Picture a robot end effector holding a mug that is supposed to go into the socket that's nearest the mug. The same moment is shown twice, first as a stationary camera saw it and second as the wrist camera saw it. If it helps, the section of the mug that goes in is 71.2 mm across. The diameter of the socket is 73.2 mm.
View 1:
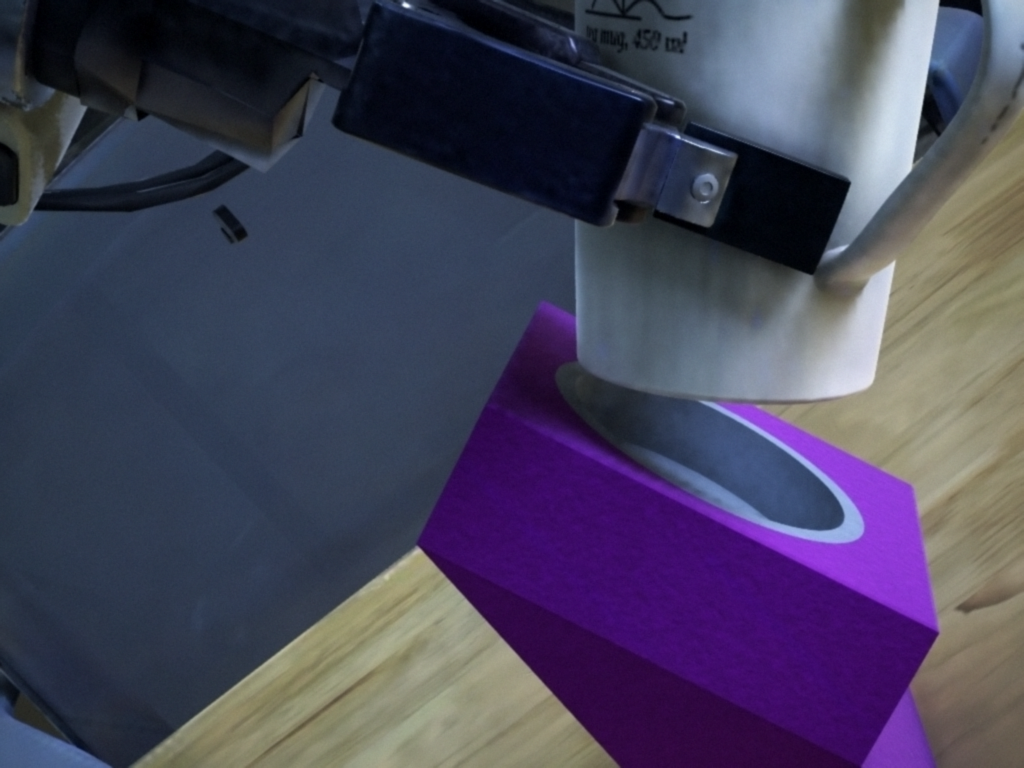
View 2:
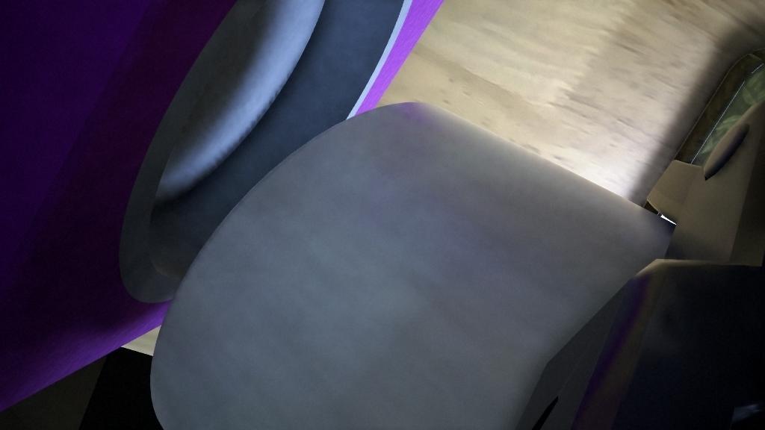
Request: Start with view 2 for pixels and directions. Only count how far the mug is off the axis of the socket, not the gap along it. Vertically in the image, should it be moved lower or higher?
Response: Higher
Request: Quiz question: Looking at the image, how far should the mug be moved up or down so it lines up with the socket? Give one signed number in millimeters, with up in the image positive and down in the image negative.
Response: +21 mm
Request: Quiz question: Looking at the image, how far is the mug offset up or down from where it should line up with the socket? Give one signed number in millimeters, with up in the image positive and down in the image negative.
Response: -21 mm
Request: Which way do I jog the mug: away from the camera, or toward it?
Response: away
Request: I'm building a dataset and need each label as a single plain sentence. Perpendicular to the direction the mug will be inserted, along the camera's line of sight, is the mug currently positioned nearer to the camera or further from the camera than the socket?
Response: It is positioned nearer to the camera.
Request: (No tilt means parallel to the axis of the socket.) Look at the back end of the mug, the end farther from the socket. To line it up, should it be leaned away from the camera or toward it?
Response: Away
